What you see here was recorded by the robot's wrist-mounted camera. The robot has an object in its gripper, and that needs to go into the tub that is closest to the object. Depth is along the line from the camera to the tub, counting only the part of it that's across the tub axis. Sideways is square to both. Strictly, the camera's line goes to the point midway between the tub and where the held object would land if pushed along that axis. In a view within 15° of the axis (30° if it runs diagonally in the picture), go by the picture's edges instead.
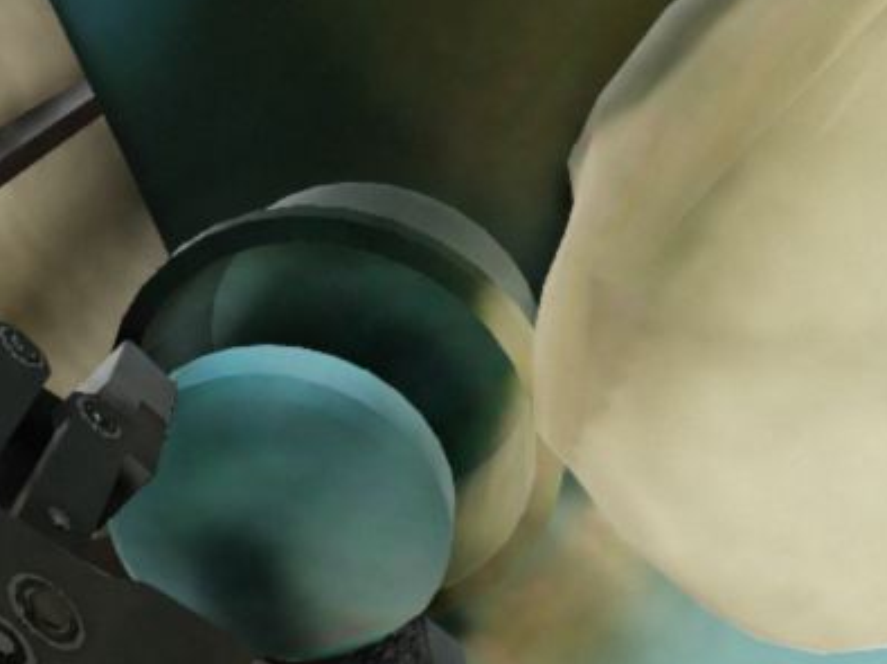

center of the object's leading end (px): (287, 485)
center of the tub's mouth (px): (326, 434)
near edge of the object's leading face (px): (351, 357)
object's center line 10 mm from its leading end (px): (273, 531)
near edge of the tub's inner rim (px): (412, 267)
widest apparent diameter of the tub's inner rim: 418 px
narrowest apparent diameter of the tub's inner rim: 344 px
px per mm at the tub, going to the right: 6.5
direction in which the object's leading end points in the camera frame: [0.16, -0.48, 0.86]
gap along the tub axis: 28.5 mm
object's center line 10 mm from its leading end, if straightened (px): (265, 528)
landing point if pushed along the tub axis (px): (341, 381)
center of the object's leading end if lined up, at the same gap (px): (272, 542)

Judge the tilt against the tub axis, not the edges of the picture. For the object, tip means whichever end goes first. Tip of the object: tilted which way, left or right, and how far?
6° to the left

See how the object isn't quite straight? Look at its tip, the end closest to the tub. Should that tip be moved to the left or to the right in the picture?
Right

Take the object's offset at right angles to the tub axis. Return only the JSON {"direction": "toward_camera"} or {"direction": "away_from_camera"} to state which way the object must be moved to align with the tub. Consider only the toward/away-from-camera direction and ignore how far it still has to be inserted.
{"direction": "away_from_camera"}

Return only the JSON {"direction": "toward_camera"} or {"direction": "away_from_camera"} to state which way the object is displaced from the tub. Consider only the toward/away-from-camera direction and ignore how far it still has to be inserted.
{"direction": "toward_camera"}
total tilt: 6°
